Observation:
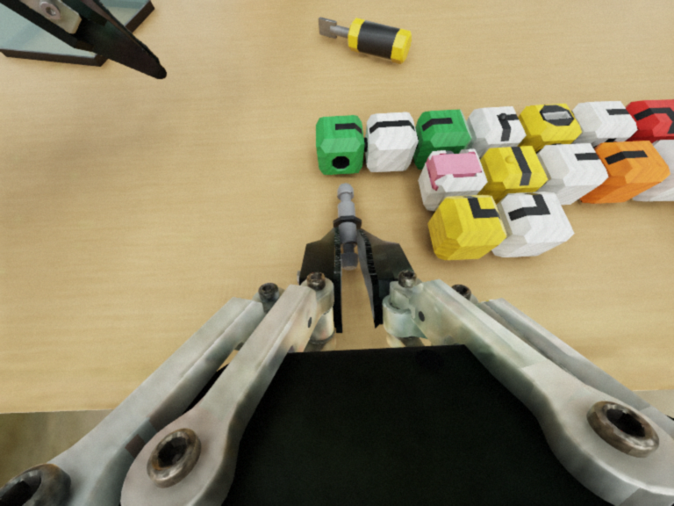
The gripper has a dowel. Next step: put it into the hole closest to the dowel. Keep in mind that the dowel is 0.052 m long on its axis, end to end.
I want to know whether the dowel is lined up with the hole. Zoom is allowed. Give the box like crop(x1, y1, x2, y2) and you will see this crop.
crop(270, 120, 400, 250)
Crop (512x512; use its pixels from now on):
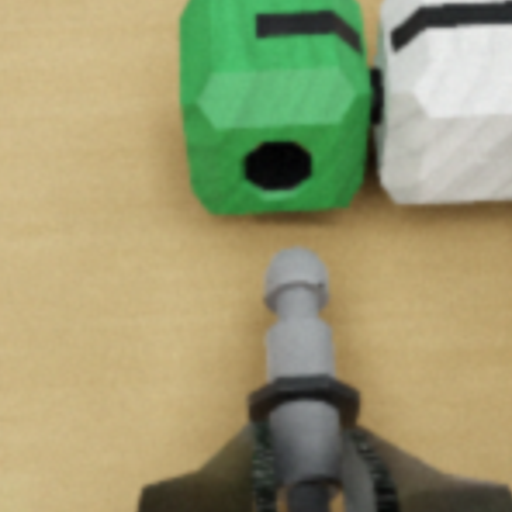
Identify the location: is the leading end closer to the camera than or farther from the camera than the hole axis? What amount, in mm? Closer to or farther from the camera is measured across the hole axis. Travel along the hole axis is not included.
Farther, 2.3 mm
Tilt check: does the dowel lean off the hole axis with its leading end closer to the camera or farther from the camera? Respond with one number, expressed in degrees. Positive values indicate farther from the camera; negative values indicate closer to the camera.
1
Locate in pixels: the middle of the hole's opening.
[278, 169]
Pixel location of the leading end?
[295, 261]
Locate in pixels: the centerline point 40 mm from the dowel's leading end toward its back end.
[308, 499]
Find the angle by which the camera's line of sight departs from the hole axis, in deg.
48°
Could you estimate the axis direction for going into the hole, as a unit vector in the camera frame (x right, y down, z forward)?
[-0.04, -0.93, 0.36]
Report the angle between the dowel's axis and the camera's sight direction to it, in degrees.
52°
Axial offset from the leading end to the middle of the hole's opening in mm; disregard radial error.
16.0 mm
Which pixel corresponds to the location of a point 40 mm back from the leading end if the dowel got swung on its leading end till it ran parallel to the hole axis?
[310, 501]
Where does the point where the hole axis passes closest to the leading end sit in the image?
[283, 253]
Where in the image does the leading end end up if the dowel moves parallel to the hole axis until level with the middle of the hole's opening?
[289, 179]
